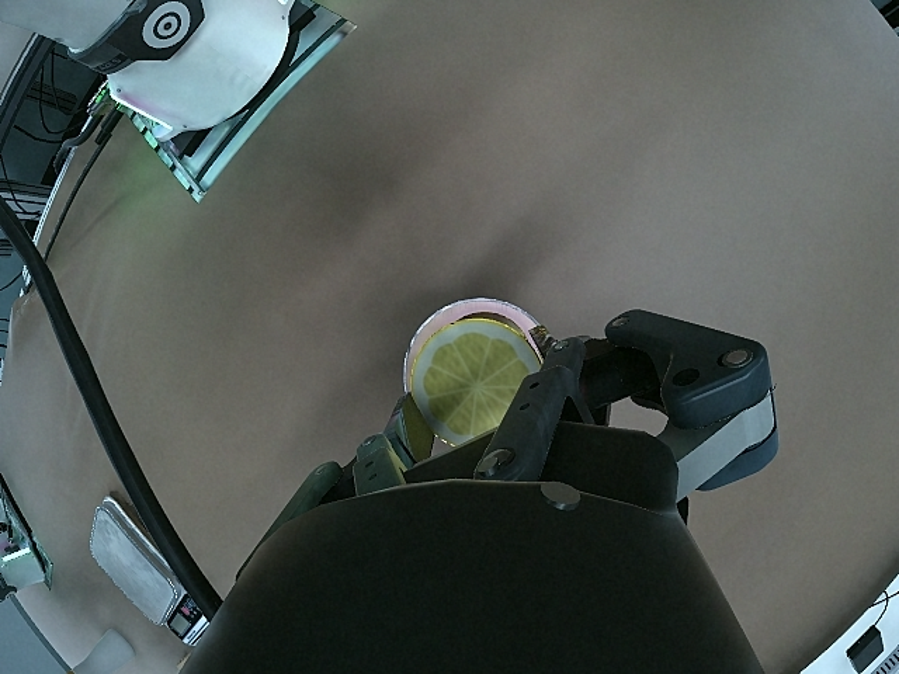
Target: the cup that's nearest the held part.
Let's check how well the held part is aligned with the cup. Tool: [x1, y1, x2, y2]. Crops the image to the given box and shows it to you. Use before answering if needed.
[360, 260, 610, 510]
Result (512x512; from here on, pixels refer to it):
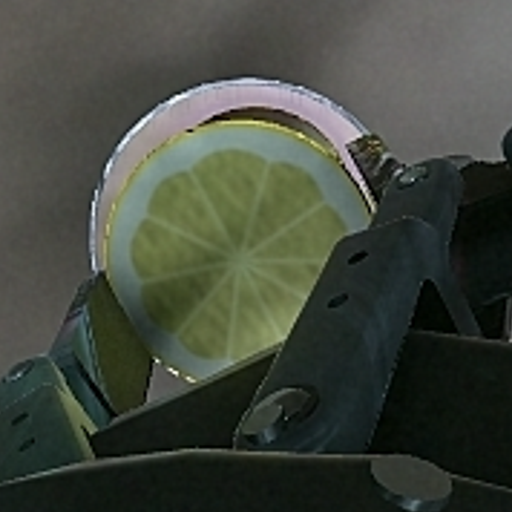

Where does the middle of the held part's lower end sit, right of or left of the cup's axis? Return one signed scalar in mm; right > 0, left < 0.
-0.7

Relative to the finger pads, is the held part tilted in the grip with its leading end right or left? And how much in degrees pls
Unclear from this view: probably between 11° left and 27° right. I'd look again from closer, or from another side.

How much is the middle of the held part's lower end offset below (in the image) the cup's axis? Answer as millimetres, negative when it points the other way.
-0.3

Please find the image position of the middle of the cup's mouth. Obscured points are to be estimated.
[248, 242]

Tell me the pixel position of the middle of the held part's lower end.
[241, 257]

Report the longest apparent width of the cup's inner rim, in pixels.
309

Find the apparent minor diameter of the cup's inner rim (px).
301

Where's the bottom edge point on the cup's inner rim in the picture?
[245, 388]

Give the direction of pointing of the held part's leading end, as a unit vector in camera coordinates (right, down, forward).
[0.17, -0.09, 0.98]

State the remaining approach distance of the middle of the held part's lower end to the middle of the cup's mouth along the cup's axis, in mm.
Unclear from nearly end-on: about 0 to 20 mm. A side view would settle it.

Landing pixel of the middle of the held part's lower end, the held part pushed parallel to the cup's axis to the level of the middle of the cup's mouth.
[245, 241]

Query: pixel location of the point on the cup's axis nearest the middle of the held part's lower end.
[244, 258]
